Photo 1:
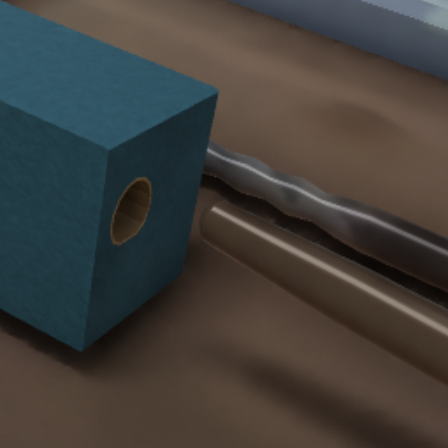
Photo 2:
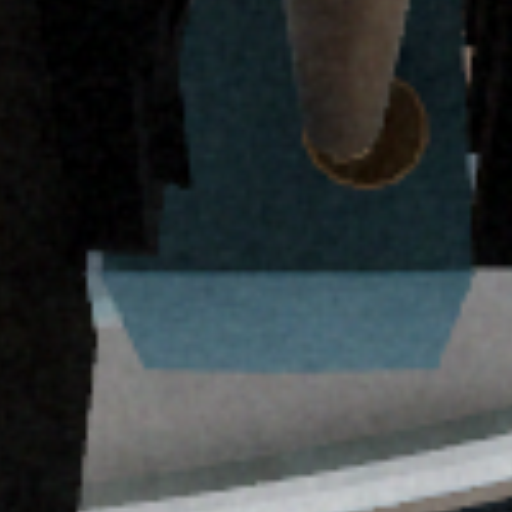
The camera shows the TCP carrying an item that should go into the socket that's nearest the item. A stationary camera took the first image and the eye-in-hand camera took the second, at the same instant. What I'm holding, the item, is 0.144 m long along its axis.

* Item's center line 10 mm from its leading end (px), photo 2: (343, 69)
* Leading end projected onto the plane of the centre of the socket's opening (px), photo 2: (339, 163)
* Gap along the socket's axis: 9.4 mm
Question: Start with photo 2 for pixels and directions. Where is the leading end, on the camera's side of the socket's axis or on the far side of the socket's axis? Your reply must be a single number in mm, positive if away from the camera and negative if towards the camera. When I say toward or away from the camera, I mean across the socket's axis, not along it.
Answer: -3.0
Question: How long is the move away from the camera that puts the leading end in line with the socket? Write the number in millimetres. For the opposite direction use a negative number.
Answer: 3.0
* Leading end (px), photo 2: (341, 126)
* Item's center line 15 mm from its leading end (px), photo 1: (305, 270)
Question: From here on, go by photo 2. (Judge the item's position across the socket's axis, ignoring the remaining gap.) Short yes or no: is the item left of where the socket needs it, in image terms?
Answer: Yes
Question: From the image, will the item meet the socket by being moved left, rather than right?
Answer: No
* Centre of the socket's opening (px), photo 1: (132, 211)
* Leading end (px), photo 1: (204, 215)
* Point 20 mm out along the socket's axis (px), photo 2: (372, 37)
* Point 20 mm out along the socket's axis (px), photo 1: (264, 273)
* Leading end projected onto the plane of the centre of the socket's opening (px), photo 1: (142, 187)
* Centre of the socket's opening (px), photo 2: (363, 128)
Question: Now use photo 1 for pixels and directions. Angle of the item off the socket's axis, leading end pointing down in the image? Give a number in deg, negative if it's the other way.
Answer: -3.9
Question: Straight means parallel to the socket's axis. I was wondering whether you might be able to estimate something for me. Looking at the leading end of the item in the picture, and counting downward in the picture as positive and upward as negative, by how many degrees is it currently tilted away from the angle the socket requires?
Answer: -3.9°
